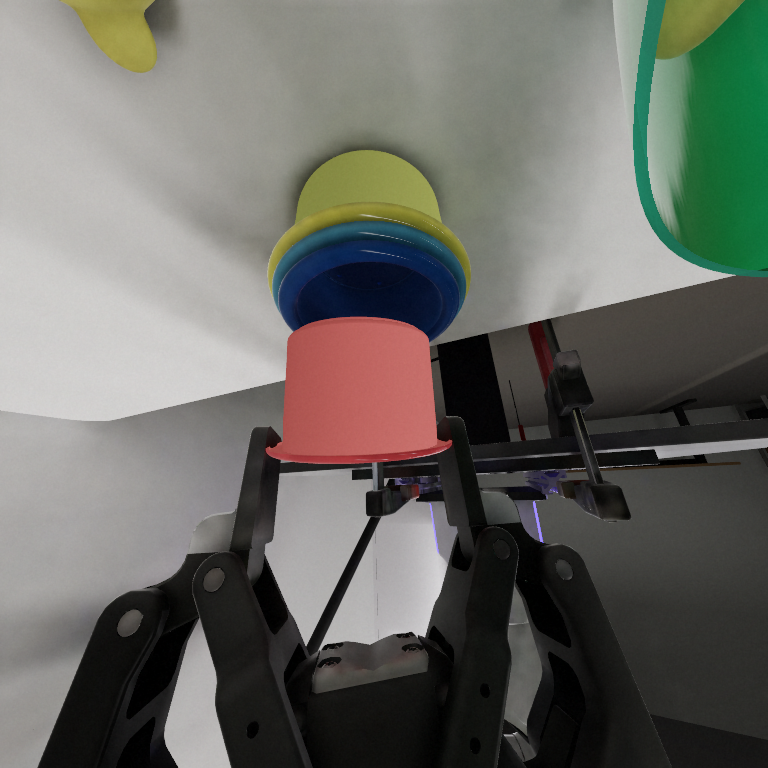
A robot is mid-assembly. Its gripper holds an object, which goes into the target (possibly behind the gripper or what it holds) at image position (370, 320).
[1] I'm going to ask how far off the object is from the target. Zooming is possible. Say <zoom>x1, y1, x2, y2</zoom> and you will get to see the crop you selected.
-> <zoom>190, 170, 520, 500</zoom>
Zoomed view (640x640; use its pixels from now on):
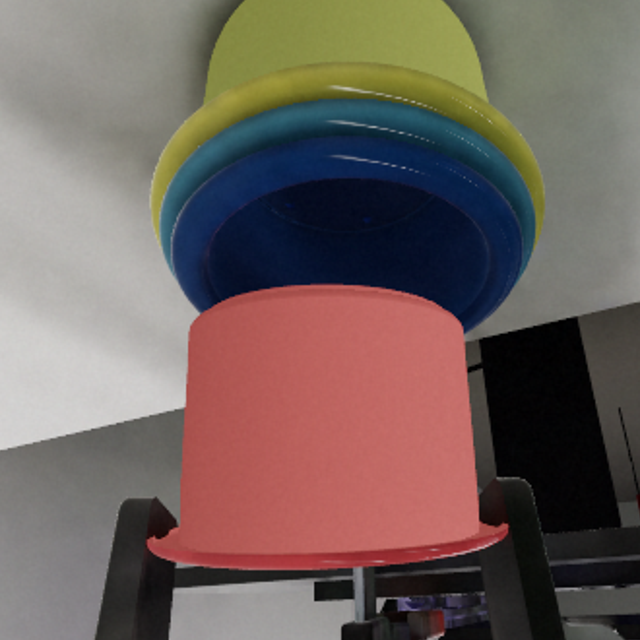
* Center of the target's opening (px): (350, 292)
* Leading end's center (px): (329, 327)
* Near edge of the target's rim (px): (352, 179)
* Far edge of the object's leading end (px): (332, 356)
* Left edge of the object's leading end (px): (199, 329)
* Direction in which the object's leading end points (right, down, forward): [-0.03, -0.99, 0.11]
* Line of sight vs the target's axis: 55.6°
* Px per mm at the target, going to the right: 4.6
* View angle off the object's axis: 73.9°
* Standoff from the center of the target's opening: 9 mm
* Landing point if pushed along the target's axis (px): (328, 291)
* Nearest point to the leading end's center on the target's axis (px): (352, 328)
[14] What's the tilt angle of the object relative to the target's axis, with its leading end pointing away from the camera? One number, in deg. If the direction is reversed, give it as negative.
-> -14.5
